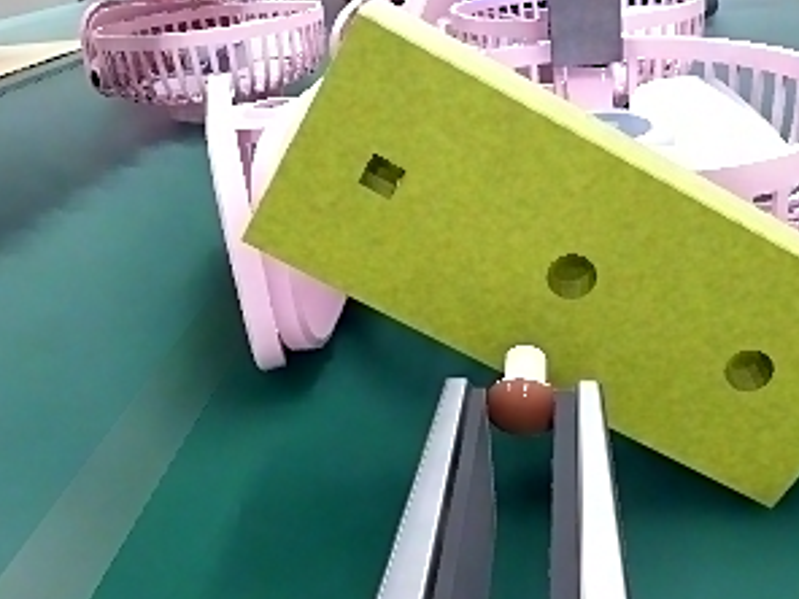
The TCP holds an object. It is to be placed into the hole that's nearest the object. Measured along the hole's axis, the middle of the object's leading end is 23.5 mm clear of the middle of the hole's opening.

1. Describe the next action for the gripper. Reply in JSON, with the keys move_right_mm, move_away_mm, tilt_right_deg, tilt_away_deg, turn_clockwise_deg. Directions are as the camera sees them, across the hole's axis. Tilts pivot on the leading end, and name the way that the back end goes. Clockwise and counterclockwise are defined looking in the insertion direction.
{"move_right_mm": 9.8, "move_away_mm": -1.6, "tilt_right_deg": 5, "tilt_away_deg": -13, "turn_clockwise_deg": 0}
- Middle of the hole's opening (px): x=571, y=277
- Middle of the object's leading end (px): x=526, y=359
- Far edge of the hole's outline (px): x=573, y=299
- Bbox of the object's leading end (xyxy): [506, 345, 546, 373]
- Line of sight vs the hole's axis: 30°
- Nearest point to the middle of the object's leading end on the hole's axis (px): x=583, y=346
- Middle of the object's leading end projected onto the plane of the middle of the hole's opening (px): x=523, y=288
